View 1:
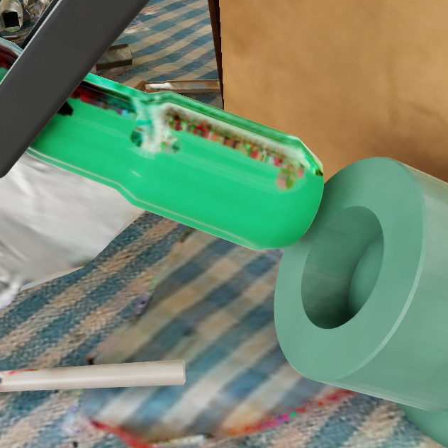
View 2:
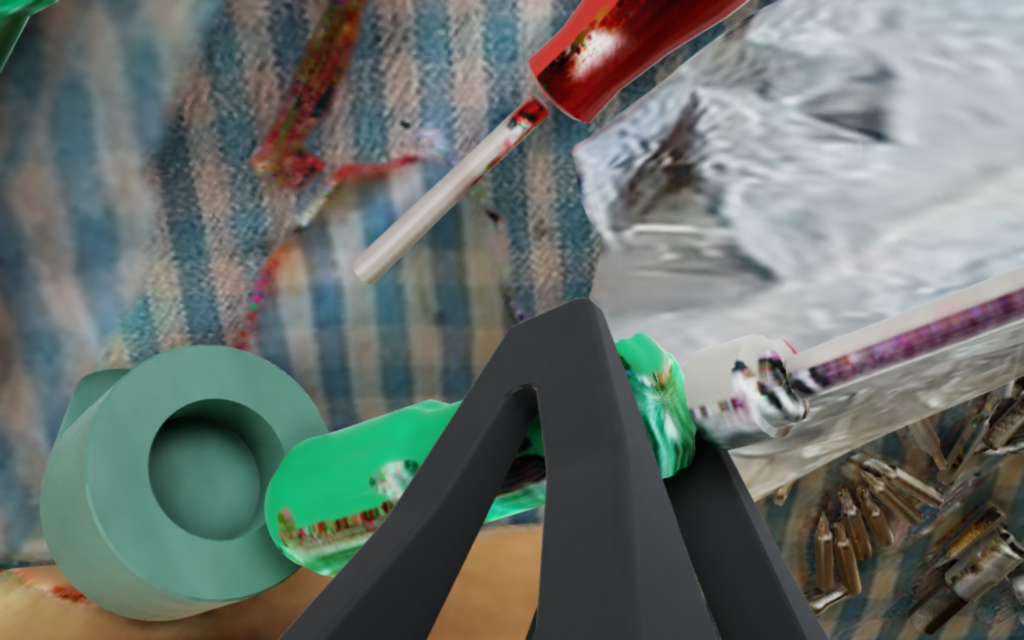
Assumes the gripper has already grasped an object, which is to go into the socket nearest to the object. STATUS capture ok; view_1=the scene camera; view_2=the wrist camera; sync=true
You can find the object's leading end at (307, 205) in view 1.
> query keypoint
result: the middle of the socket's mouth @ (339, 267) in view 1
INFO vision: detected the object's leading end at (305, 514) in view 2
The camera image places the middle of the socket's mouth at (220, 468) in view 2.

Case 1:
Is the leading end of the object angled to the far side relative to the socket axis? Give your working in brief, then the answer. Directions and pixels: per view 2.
Leading end at (305, 514)
50 mm back along its center line: (511, 445)
If it were straight, that would be at (455, 451)
The difference has a component of 57.4 px to the far side
At about 5.64 px/mm, that's 57.4 / 5.64 = 10.2 mm
Its back end leans asin(10.2 / 50) = 12° that way, so its leading end points to the near side
Final answer: no
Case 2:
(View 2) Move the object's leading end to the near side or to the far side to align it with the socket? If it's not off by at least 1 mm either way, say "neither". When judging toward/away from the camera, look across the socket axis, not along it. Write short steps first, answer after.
View 2: leading end at (305, 514), socket at (220, 468)
View 1: leading end at (307, 205), socket at (339, 267)
Let g be the gap along the axis, d the offset away from view 2's camera, and s the offset downward in view 2
s ≈ 13.8 mm
In view 2 it looks 8.4 mm out along the axis: 0.4 g + 0.91 d - 0.08 s = 8.4
In view 1 it looks 10.6 mm out along the axis: 0.82 g + 0.53 d + 0.2 s = 10.6
Solving: g = 3.9 mm, d = 8.7 mm
Final answer: near side
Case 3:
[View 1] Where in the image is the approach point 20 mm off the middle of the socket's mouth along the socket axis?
(254, 237)
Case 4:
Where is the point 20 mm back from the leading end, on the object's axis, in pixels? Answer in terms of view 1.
(218, 173)
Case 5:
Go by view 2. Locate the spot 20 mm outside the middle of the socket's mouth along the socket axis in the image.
(265, 441)
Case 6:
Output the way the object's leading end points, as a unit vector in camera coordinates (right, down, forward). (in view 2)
[-0.72, 0.31, 0.62]
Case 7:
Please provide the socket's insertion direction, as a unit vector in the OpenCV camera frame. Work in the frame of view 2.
[-0.57, 0.31, 0.76]
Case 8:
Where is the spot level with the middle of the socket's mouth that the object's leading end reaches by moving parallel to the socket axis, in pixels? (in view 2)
(296, 518)
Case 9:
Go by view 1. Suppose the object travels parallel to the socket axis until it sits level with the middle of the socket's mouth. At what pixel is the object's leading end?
(322, 210)
